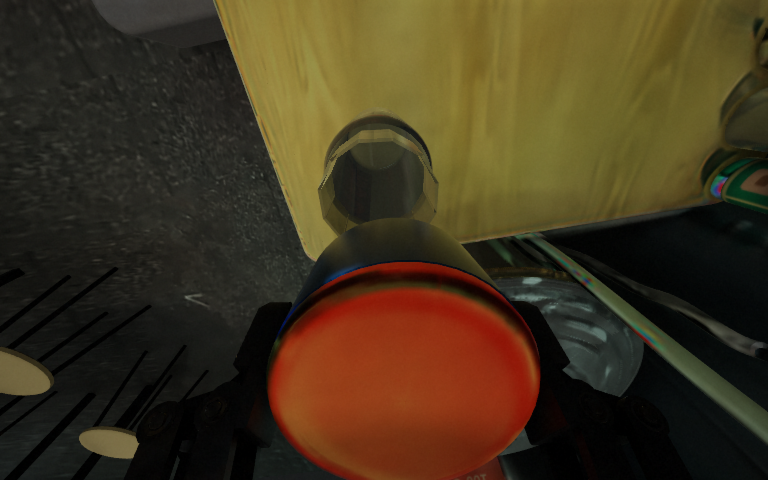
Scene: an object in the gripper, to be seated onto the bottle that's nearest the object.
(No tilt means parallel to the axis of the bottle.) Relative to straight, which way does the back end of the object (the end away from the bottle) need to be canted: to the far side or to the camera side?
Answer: Far side
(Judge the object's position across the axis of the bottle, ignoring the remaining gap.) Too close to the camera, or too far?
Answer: Too far.
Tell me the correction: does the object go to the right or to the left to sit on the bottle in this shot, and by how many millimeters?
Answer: To the left, 4 millimeters
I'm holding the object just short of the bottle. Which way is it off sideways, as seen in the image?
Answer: Right.
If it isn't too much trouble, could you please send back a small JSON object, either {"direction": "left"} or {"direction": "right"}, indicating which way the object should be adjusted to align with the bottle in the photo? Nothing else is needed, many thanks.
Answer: {"direction": "left"}
